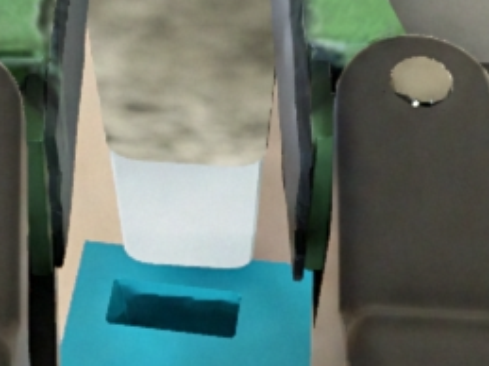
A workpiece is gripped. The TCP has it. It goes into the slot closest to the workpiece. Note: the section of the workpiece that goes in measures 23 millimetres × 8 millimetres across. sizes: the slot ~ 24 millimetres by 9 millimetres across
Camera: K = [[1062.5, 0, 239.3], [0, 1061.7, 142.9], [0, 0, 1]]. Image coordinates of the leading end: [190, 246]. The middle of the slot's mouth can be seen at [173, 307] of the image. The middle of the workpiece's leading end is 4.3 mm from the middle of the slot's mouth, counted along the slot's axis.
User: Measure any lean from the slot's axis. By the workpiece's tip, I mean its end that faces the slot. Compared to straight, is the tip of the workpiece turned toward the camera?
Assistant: No

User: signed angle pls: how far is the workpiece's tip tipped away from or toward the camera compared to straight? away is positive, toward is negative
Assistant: +2°

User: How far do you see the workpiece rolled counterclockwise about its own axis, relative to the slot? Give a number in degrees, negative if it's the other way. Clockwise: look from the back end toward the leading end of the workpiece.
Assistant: 5

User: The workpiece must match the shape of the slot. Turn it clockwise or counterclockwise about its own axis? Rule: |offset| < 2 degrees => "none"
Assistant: clockwise

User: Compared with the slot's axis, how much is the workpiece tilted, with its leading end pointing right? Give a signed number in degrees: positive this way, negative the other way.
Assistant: -3

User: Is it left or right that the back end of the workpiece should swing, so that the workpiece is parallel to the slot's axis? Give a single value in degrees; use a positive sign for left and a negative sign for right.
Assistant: 3

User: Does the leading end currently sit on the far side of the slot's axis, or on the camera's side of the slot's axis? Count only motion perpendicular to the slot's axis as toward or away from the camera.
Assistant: far side

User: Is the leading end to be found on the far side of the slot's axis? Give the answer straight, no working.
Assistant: yes
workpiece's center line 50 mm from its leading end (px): [187, 105]
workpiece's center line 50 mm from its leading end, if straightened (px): [165, 100]
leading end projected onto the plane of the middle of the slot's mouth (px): [192, 256]
